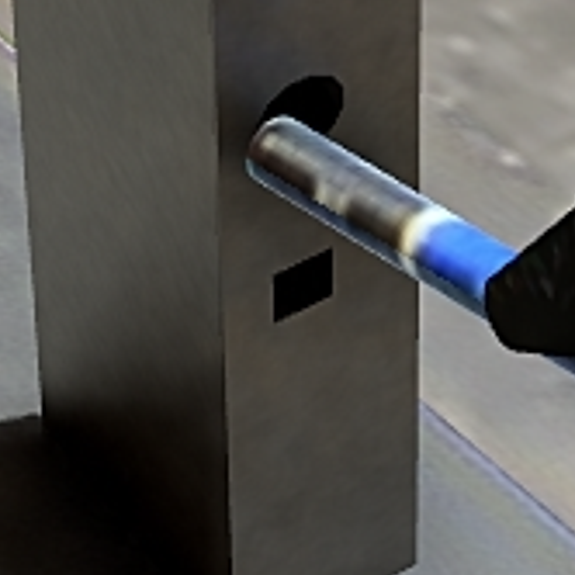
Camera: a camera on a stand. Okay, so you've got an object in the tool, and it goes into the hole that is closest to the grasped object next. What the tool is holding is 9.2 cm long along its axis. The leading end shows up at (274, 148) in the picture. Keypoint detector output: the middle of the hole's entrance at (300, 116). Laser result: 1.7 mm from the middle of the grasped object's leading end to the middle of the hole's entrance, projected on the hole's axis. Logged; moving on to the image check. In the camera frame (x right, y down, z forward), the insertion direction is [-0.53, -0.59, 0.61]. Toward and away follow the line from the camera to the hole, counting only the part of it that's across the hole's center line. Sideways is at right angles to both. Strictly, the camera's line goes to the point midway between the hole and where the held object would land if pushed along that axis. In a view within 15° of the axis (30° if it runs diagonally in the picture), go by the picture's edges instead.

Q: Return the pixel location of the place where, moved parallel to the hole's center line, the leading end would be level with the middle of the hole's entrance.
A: (266, 140)
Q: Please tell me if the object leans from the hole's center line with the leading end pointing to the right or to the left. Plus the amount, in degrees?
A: 12.5 degrees left
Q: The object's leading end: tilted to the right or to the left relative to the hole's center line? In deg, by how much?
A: 12.5 degrees left
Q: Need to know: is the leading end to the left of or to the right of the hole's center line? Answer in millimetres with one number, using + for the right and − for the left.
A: -4.7
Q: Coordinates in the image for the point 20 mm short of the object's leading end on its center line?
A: (389, 219)
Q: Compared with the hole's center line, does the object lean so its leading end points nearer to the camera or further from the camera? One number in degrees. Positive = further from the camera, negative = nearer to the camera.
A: 5.3
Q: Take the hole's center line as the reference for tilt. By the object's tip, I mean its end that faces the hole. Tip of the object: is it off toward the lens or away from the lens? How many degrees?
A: Away from the lens, 5.3°
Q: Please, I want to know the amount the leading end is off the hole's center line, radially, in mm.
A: 4.9
